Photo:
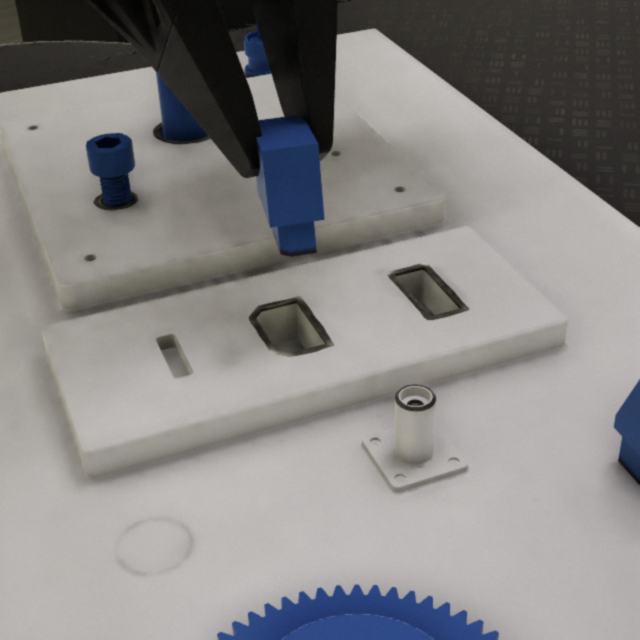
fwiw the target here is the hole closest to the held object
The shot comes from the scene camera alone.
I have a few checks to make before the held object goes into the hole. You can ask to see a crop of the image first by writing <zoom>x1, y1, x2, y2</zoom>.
<zoom>210, 70, 540, 400</zoom>
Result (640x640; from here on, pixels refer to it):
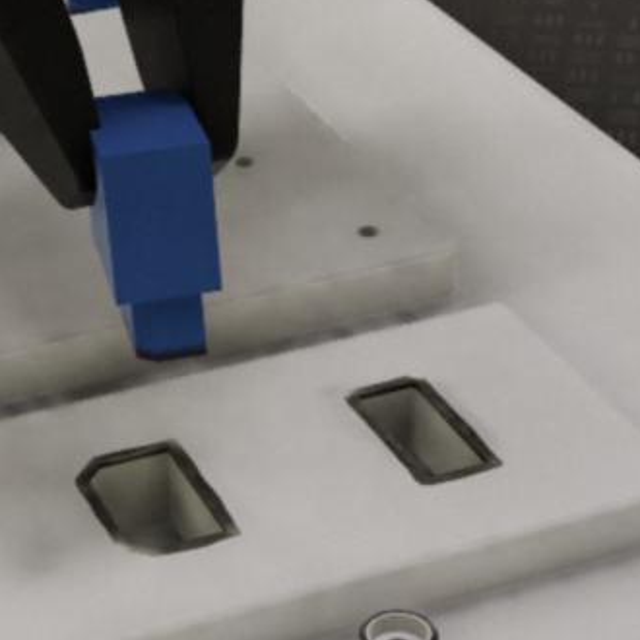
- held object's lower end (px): [162, 331]
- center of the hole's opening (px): [152, 498]
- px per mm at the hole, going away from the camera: 4.7
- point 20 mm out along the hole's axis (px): [144, 358]
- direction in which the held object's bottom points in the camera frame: [0.08, 0.88, 0.48]
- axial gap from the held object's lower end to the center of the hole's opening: 20.9 mm
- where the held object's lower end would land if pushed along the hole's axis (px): [169, 477]
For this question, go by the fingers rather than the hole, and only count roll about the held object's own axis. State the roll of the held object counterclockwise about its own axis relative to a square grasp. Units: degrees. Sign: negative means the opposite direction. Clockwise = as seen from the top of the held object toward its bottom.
-12.4
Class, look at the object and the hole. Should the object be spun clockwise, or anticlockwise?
anticlockwise
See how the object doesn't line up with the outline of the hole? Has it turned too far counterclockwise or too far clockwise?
clockwise
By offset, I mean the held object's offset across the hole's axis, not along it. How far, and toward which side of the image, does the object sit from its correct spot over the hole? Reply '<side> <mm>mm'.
right 2.3mm
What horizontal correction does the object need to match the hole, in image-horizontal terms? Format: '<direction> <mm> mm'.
left 2.3 mm
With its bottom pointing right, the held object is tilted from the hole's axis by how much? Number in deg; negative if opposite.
2.5
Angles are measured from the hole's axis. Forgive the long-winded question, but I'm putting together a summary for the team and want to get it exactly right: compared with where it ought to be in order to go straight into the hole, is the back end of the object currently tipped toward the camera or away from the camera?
Away
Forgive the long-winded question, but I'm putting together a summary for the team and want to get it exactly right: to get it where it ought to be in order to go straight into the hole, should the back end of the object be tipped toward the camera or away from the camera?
Toward
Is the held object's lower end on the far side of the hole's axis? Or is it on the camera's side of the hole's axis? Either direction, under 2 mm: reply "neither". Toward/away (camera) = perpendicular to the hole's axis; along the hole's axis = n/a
far side
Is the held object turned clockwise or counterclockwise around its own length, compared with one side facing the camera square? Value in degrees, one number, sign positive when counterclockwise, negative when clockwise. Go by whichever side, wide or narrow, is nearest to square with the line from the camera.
6.6
